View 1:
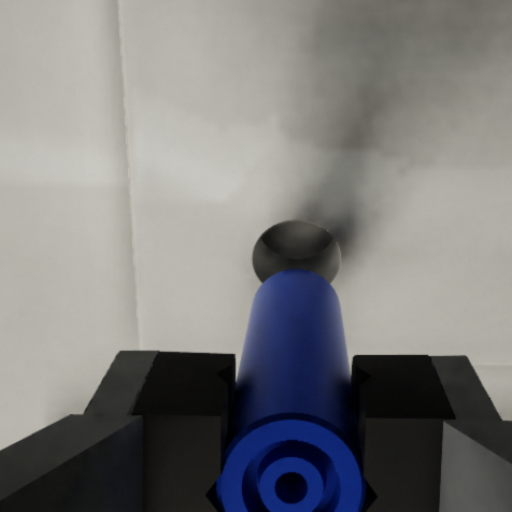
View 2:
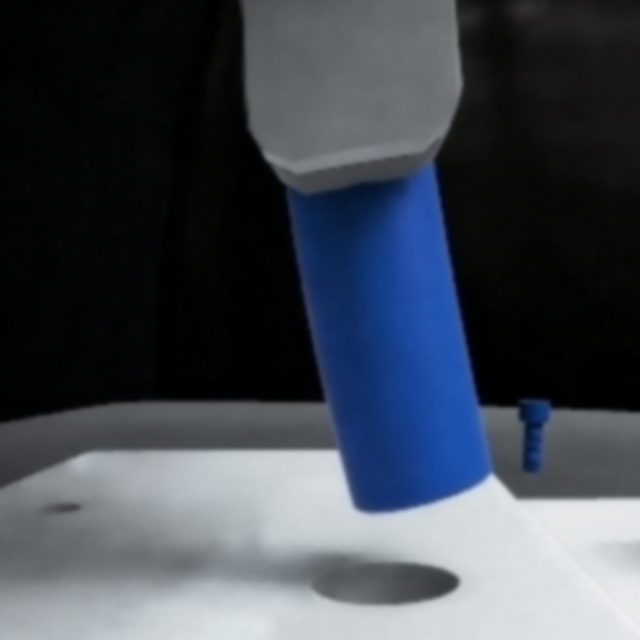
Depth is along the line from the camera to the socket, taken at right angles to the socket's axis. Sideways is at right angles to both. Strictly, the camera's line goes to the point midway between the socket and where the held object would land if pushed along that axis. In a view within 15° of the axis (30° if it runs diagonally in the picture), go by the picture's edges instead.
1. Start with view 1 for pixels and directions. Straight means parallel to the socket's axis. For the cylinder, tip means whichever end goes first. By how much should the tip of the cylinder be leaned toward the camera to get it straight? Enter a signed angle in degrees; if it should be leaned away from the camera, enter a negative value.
15°

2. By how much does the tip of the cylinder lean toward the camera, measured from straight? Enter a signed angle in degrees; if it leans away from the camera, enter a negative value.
-15°

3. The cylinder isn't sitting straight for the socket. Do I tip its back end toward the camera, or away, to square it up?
Away

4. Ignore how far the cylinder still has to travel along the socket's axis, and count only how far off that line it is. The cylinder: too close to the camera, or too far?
Too far
